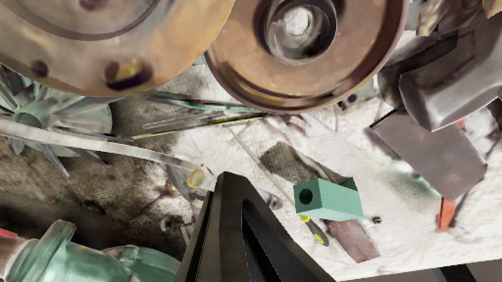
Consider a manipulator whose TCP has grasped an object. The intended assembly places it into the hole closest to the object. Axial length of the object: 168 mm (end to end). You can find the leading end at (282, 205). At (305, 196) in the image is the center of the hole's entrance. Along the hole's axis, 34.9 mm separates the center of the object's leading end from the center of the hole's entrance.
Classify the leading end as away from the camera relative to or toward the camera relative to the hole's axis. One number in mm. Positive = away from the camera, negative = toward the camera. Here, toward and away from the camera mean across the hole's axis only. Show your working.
Leading end at (282, 205), hole at (305, 196)
Gap along the axis ≈ 34.9 mm
Pushed straight in, it lands at (319, 213)
Its miss has a component of 16.6 px toward the camera
Scale that way ≈ 1.37 px/mm
Offset = 16.6 / 1.37 = 12.1 mm
So: -12.1
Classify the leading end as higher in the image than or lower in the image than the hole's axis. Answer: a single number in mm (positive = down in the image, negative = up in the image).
8.0
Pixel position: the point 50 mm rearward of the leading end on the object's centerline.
(201, 181)
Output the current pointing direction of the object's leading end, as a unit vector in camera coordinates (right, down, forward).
[0.76, 0.34, 0.56]
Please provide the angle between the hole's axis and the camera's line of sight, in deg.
36°
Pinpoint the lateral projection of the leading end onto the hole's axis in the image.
(269, 187)
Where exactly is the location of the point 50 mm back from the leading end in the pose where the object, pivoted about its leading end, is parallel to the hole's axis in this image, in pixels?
(205, 190)
